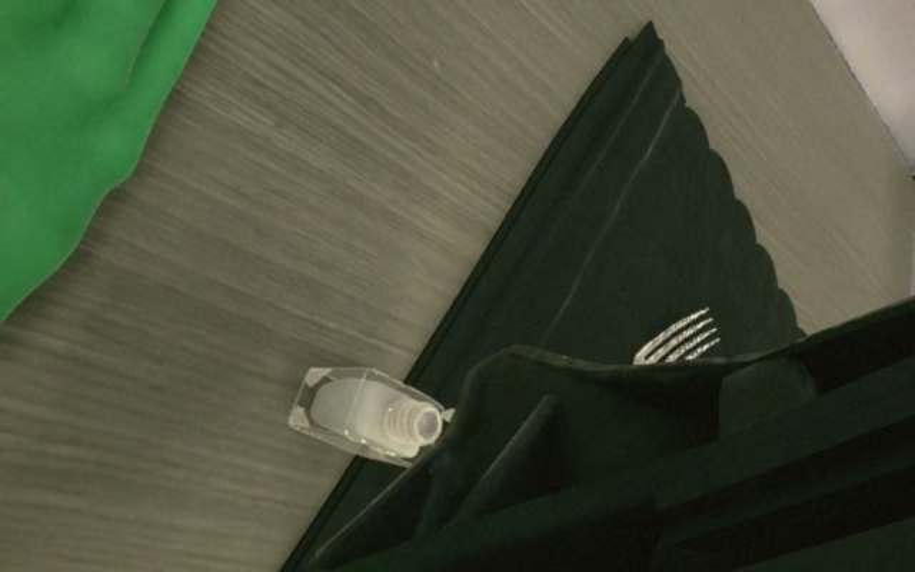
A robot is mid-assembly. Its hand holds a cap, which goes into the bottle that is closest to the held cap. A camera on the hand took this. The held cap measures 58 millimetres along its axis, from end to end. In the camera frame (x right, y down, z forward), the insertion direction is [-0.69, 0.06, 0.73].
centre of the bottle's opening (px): (428, 424)
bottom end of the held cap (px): (445, 414)
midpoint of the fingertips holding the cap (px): (576, 392)
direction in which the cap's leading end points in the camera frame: [-0.55, 0.09, 0.83]
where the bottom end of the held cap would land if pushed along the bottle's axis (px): (441, 414)
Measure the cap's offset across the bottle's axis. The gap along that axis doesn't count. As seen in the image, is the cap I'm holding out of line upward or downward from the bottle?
upward
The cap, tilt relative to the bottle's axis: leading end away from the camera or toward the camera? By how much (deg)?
Hard to tell from this view: probably between 19° toward and 14° away. A closer look or another angle would help.
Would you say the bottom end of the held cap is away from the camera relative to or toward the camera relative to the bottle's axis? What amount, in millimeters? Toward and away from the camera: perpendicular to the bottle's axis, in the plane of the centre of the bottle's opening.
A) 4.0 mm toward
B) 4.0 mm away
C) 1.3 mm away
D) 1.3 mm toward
B
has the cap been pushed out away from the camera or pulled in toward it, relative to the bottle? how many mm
pushed out away from the camera, 4.0 mm
